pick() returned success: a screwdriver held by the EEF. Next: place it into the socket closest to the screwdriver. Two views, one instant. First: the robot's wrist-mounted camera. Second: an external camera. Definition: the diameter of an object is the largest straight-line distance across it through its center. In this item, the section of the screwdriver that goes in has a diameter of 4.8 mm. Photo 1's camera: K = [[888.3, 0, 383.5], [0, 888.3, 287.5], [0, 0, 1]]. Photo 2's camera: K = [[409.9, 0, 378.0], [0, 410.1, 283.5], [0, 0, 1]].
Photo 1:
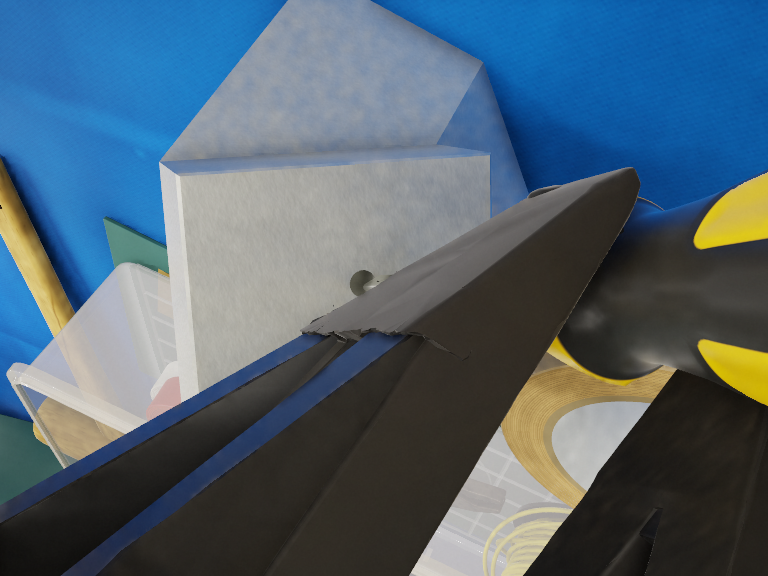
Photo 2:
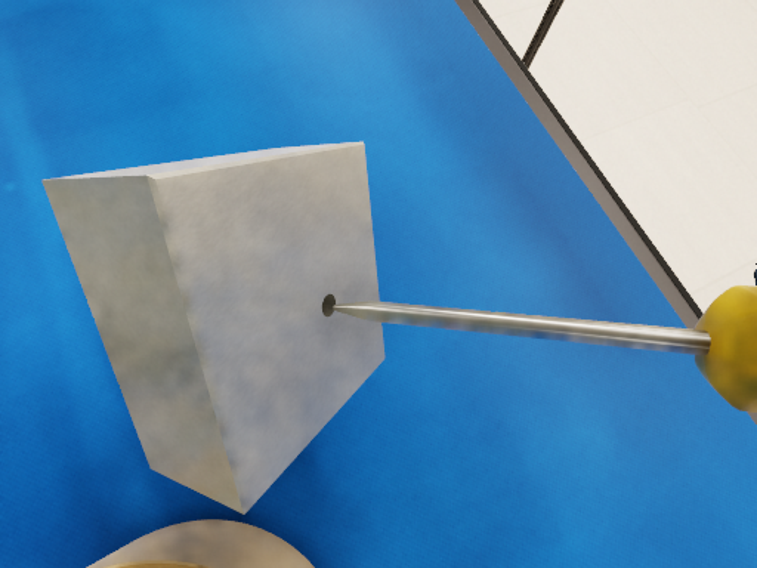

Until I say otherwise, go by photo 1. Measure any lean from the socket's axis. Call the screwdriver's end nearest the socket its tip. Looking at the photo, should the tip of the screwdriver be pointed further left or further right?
It should be pointed further right.
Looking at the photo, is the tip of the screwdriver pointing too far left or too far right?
It's pointing too far left.
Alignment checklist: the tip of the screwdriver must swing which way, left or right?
right
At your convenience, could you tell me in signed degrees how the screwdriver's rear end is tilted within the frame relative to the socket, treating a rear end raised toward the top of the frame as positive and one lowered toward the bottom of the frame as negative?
+11.3°
